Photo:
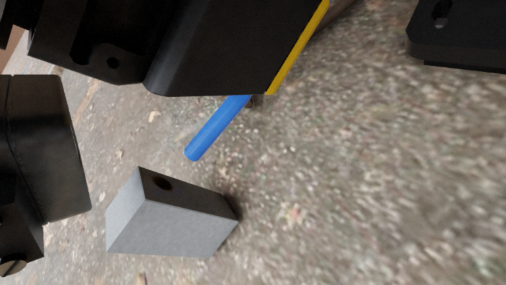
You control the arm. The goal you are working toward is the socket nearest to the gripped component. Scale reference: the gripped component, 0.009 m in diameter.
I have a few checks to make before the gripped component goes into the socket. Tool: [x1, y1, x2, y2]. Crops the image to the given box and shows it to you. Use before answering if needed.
[140, 100, 260, 220]
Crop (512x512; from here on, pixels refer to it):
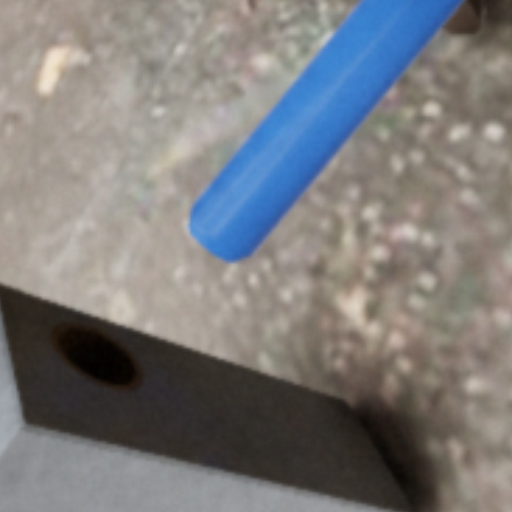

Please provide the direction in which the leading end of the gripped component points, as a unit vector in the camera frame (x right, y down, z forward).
[-0.64, 0.76, 0.04]

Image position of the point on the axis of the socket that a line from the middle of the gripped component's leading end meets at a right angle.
(186, 234)

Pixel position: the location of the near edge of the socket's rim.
(85, 373)

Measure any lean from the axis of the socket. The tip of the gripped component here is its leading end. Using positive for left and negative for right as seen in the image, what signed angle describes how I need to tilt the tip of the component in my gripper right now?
-3°

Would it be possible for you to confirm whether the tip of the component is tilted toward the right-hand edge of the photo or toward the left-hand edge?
It is tilted toward the left-hand edge.

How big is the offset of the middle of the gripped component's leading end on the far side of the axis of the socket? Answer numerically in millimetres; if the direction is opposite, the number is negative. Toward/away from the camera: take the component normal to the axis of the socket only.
2.7

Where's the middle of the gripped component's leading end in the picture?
(212, 243)

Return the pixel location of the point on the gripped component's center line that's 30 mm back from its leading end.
(374, 47)

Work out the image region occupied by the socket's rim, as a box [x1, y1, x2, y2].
[58, 328, 136, 384]

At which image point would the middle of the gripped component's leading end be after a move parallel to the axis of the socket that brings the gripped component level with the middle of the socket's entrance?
(126, 361)

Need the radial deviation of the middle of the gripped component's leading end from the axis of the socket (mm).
4.0 mm
